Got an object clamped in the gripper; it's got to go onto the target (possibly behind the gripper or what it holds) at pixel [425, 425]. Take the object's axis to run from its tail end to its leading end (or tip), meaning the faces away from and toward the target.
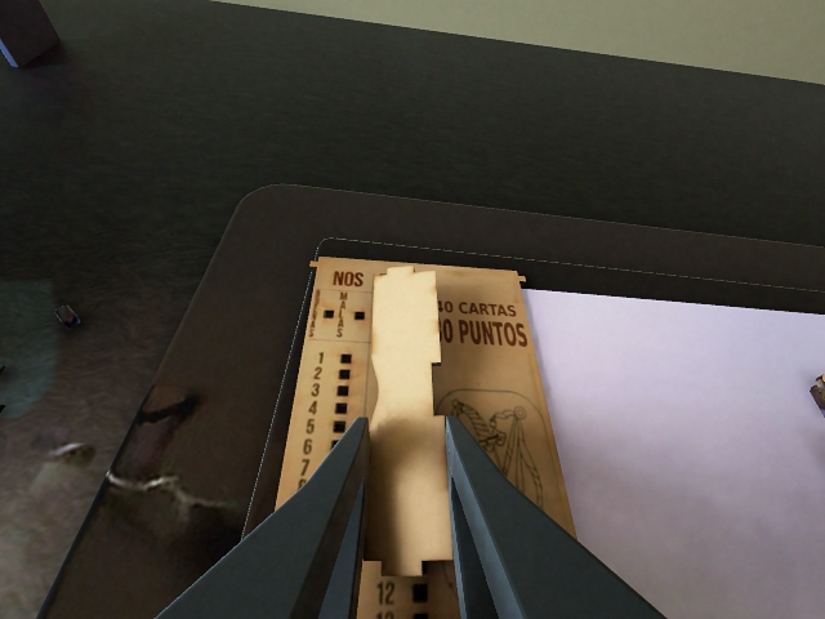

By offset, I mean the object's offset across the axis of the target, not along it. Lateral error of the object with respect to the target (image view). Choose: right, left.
Left

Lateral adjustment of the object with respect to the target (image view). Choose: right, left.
Right

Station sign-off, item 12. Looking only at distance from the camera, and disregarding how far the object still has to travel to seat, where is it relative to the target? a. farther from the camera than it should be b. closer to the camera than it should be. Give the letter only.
a

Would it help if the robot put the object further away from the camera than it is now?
No

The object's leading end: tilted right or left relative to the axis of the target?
Right

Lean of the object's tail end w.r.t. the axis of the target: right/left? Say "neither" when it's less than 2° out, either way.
Left

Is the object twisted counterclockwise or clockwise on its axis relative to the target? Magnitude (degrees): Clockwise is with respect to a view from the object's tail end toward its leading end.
0°

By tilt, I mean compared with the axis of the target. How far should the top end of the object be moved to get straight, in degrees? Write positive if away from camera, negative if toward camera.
+9°
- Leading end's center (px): (407, 393)
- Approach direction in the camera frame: [-0.11, 0.59, 0.80]
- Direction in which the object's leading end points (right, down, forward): [0.12, 0.50, 0.86]
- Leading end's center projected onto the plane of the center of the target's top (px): (403, 407)
